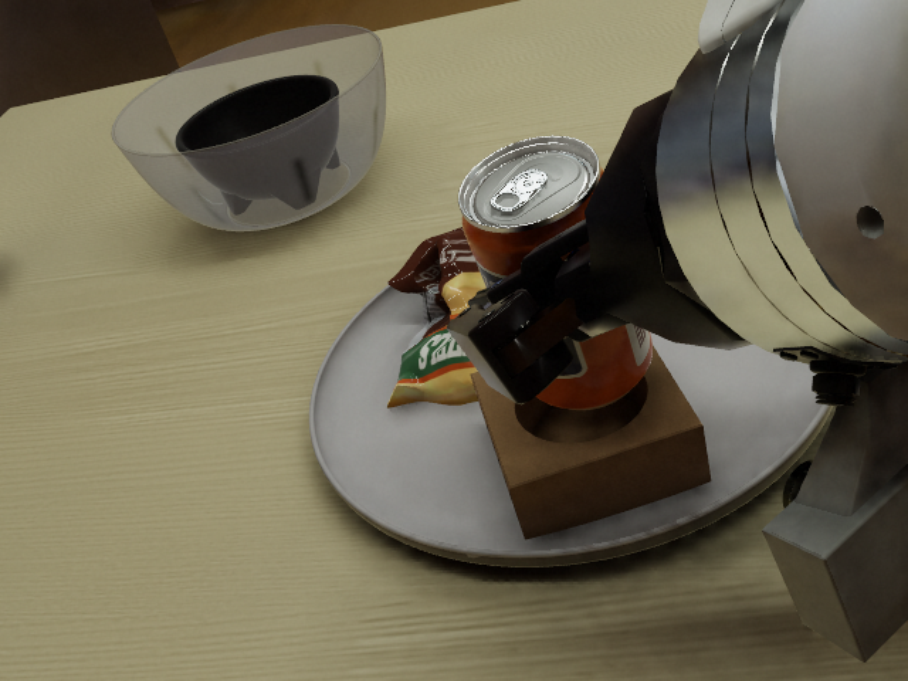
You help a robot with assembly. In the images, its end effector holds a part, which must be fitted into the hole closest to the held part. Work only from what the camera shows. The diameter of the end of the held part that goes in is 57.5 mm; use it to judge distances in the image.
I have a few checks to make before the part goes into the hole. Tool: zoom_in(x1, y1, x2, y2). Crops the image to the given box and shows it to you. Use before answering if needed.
zoom_in(370, 90, 890, 610)
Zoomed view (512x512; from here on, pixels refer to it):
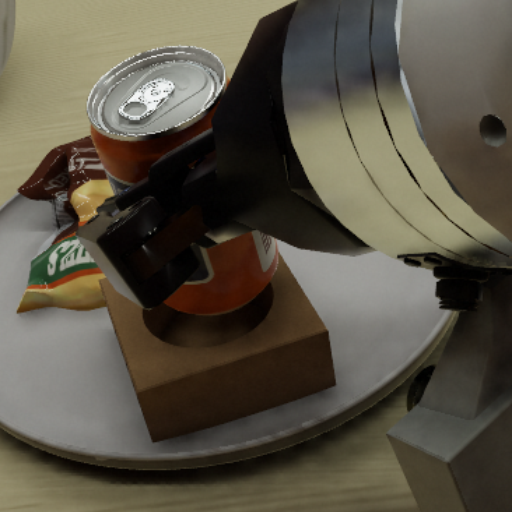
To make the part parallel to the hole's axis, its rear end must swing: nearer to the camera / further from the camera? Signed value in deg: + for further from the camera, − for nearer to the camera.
7
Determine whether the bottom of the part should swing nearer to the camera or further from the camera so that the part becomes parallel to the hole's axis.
Nearer
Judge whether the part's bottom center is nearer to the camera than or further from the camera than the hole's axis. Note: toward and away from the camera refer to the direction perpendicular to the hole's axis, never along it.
Further
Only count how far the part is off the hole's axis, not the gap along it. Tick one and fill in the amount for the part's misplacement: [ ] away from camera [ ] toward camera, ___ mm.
Away from camera, 8.1 mm
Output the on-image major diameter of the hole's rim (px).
133 px
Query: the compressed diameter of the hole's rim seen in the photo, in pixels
85 px
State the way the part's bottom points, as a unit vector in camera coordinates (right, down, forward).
[0.31, 0.69, 0.66]
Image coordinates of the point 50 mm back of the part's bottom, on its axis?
[190, 195]
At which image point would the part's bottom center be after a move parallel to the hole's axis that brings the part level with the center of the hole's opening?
[219, 286]
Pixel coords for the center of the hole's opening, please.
[206, 301]
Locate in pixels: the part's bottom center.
[217, 276]
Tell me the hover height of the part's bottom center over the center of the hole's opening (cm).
0.62 cm
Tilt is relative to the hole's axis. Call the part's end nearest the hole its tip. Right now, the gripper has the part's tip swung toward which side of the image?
Right
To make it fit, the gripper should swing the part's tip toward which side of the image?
Left
